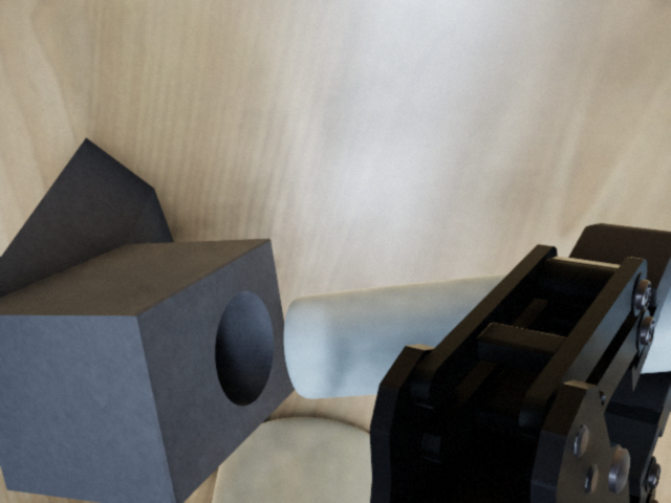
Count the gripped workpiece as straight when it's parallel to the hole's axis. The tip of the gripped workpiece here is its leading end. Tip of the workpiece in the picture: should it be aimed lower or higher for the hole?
higher
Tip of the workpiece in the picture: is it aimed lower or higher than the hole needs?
lower
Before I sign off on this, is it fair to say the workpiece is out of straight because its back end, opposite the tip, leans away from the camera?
Yes
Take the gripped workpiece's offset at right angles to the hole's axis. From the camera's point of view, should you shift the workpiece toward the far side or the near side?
The near side
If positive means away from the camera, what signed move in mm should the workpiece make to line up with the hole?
-8.4 mm
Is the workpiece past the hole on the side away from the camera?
Yes
